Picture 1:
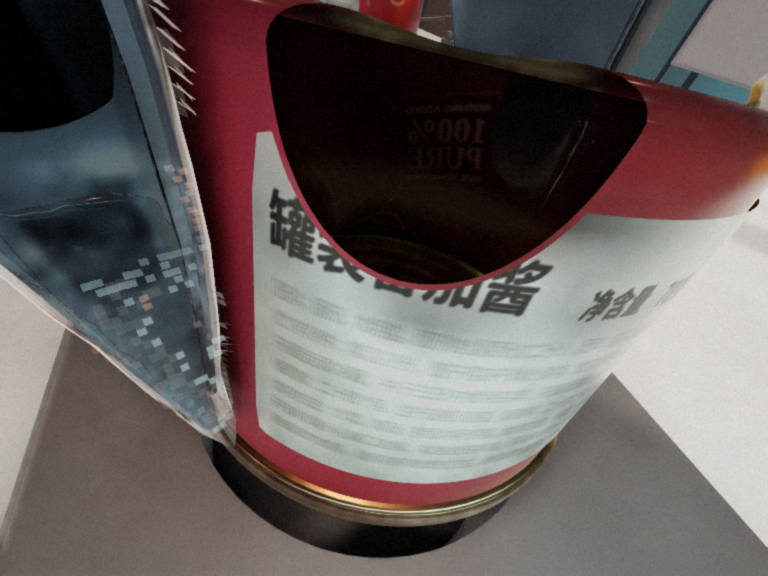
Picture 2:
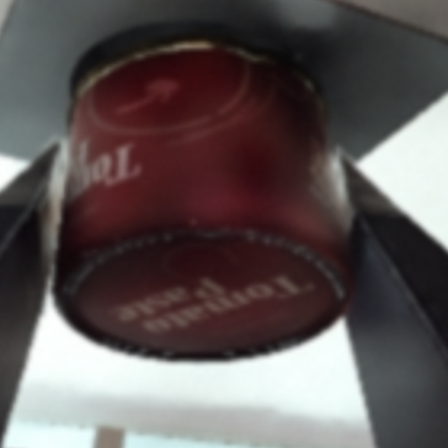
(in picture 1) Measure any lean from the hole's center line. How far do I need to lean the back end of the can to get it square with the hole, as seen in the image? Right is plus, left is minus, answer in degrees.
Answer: 3°

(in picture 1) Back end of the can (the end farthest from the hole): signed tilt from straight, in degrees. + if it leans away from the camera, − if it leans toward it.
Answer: 7°
